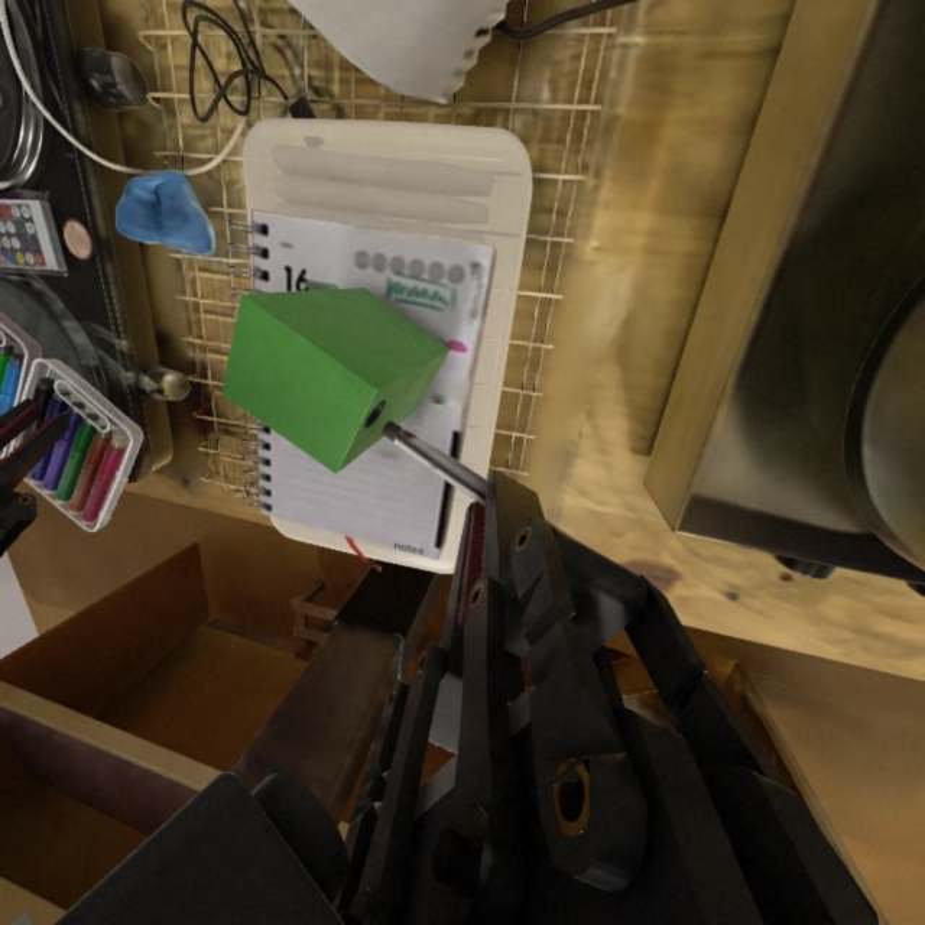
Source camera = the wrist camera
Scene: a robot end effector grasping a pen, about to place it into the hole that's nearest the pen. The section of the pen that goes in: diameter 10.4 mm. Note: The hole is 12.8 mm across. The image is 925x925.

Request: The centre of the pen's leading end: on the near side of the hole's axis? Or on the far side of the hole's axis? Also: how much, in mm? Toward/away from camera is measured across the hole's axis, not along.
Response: Unclear from this view: somewhere between 2.0 mm to the near side and 9.0 mm to the far side. I'd look again from closer, or from another side.
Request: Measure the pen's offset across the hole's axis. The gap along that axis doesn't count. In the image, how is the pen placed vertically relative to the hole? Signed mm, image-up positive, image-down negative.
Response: -1.7 mm
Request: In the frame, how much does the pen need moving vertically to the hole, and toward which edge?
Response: 1.7 mm, toward the top edge
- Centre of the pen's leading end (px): [385, 426]
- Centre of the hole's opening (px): [375, 414]
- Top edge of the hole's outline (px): [384, 402]
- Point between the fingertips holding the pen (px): [501, 505]
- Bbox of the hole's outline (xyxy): [366, 402, 384, 426]
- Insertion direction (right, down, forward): [-0.82, -0.58, -0.02]
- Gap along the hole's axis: 5.5 mm
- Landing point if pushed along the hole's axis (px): [375, 419]
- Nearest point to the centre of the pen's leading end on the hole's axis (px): [385, 421]
